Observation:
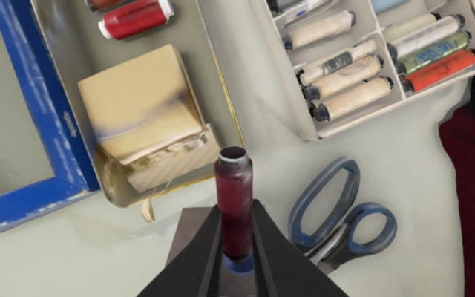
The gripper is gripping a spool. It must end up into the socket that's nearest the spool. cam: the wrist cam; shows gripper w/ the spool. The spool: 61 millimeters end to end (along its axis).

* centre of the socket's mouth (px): (242, 258)

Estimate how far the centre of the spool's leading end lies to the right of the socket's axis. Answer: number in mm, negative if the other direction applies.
-2.2

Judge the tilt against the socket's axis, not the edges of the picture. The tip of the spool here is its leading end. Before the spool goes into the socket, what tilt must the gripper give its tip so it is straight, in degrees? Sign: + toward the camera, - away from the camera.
+4°
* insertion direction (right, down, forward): [0.04, 0.91, 0.42]
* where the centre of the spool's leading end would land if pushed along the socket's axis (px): (238, 262)
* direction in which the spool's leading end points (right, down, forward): [0.03, 0.88, 0.48]
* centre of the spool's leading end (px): (237, 253)

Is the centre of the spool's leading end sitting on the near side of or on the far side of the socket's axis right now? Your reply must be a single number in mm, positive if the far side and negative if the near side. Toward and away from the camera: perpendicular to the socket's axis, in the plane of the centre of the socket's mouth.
-2.6
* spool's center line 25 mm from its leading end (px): (236, 217)
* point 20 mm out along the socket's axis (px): (240, 230)
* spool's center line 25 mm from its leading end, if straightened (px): (235, 215)
